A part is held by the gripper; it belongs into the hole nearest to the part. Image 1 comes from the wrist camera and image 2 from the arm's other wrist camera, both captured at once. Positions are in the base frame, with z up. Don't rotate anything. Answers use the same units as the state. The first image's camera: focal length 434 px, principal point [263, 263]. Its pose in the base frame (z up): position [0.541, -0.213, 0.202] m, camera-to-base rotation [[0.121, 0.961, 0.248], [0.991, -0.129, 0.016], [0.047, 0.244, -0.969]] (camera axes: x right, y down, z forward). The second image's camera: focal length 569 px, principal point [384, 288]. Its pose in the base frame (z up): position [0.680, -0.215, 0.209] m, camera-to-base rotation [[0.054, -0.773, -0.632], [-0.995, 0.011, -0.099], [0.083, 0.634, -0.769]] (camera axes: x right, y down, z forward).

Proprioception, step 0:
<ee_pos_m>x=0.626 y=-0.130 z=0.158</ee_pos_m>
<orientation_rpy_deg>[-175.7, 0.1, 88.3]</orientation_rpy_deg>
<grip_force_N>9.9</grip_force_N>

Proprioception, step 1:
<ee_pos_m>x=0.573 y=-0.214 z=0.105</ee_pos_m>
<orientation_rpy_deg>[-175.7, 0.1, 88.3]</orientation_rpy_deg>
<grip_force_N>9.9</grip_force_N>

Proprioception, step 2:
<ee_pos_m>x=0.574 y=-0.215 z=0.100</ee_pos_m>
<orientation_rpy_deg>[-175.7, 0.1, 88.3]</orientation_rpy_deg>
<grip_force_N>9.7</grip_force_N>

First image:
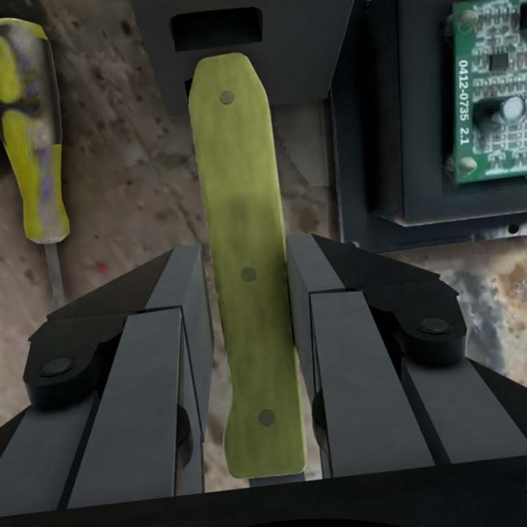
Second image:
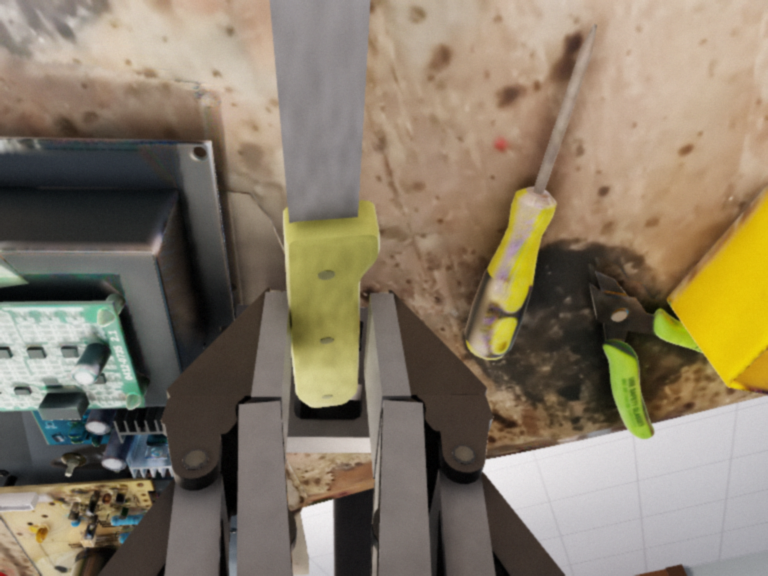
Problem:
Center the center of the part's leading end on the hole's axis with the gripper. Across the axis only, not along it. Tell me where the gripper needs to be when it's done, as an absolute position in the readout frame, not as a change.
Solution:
x=0.574 y=-0.215 z=0.100

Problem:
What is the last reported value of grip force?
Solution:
9.7 N

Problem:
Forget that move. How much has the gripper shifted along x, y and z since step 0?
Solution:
x=-0.052 y=-0.085 z=-0.058

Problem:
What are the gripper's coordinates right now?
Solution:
x=0.574 y=-0.215 z=0.100
